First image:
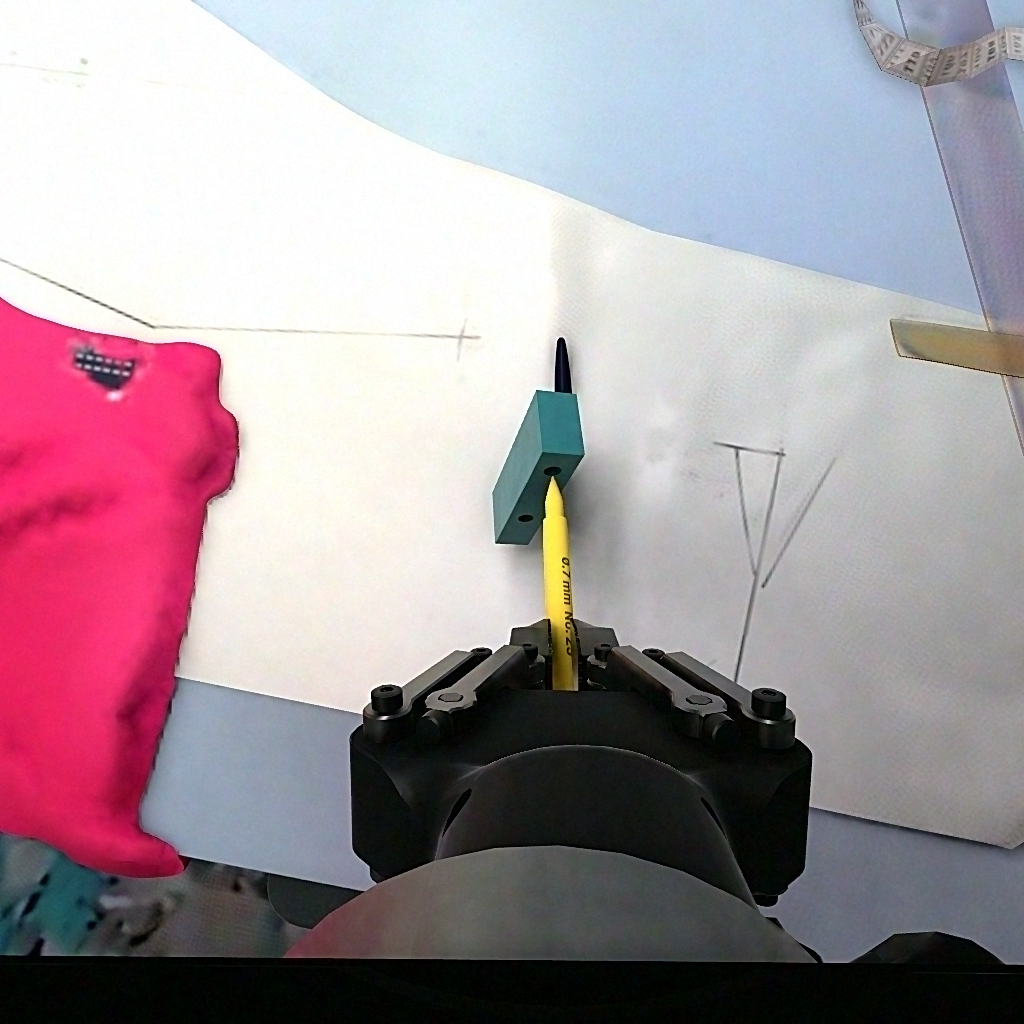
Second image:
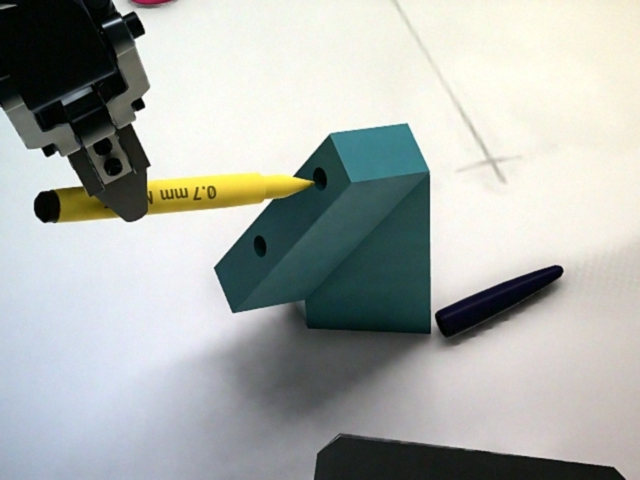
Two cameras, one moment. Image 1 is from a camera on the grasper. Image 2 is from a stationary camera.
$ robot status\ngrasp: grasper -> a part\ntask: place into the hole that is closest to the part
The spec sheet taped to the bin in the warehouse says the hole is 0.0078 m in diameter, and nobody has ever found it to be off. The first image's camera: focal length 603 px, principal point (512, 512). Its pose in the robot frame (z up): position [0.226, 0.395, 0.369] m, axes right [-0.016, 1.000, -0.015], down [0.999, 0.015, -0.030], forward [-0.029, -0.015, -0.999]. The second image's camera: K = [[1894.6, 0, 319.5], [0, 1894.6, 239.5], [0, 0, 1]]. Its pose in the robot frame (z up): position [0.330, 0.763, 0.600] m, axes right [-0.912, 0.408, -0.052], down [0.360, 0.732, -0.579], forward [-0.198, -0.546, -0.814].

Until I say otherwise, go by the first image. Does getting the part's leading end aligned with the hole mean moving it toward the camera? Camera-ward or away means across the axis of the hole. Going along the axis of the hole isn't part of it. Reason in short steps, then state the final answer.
The first image: leading end at (552, 476), hole at (552, 471)
The second image: leading end at (314, 183), hole at (319, 179)
Let g be the gap along the axis, d the offset away from the first image's camera, and s the offset to the right in the first image
s ≈ -0.1 mm
In the first image it looks 2.1 mm out along the axis: 0.86 g + 0.51 d = 2.1
In the second image it looks 1.1 mm across the axis (down is positive): 0.72 d + 0.69 s = 1.1
Solving: g = 1.5 mm, d = 1.6 mm
So: yes
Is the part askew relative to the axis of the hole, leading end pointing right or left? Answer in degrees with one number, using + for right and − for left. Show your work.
Leading end at (552, 476)
50 mm back along its center line: (557, 583)
If it were straight, that would be at (564, 583)
The difference has a component of 6.4 px left
At about 2.5 px/mm, that's 6.4 / 2.5 = 2.6 mm
Its tail end leans asin(2.6 / 50) = 3° that way, so its leading end points right
So: 3
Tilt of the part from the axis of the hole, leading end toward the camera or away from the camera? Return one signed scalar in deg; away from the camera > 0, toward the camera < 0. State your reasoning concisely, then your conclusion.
Leading end at (552, 476)
50 mm back along its center line: (557, 583)
If it were straight, that would be at (564, 583)
The difference has a component of 0.7 px toward the camera
At about 0.86 px/mm, that's 0.7 / 0.86 = 0.8 mm
Its tail end leans asin(0.8 / 50) = 1° that way, so its leading end points away from the camera
So: 1
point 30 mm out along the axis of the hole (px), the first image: (559, 533)
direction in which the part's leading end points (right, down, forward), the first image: [-0.01, -0.88, 0.47]
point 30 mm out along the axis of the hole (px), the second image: (243, 190)
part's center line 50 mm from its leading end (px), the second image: (182, 194)
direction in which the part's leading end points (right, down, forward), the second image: [0.83, -0.09, 0.55]
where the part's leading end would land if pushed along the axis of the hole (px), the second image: (318, 182)
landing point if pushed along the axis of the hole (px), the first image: (552, 473)
